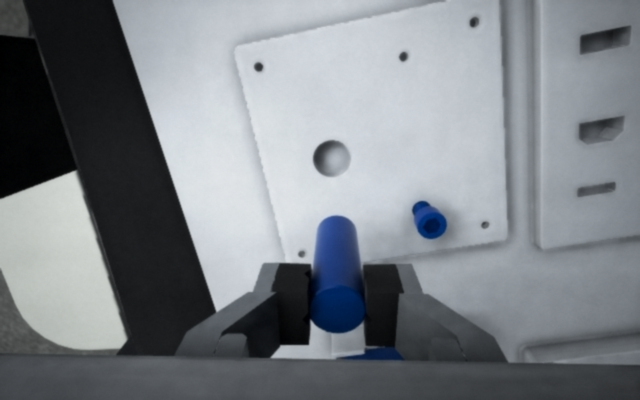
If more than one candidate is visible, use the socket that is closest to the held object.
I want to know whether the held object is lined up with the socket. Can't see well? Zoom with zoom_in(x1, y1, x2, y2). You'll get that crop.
zoom_in(200, 60, 460, 320)
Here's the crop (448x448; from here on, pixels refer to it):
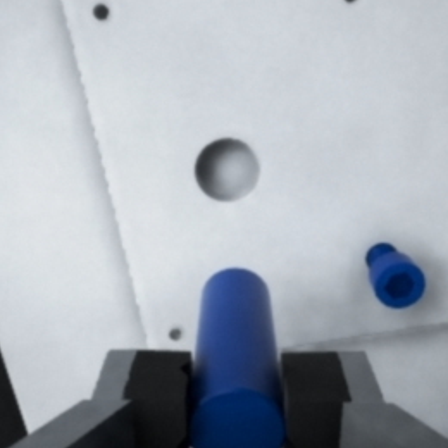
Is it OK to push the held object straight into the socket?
Not yet. Shift the held object 2.0 mm left and 23.2 mm toward the camera. Then slide it straight in.
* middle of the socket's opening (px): [227, 170]
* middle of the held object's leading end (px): [235, 298]
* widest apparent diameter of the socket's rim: 65 px
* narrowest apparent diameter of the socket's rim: 63 px
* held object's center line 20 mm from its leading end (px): [235, 341]
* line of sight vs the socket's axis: 13°
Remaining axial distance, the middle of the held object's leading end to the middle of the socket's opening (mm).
Unclear from nearly end-on: about 28 to 47 mm. A side view would settle it.
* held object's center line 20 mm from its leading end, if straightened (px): [236, 339]
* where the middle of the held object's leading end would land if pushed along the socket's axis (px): [234, 252]
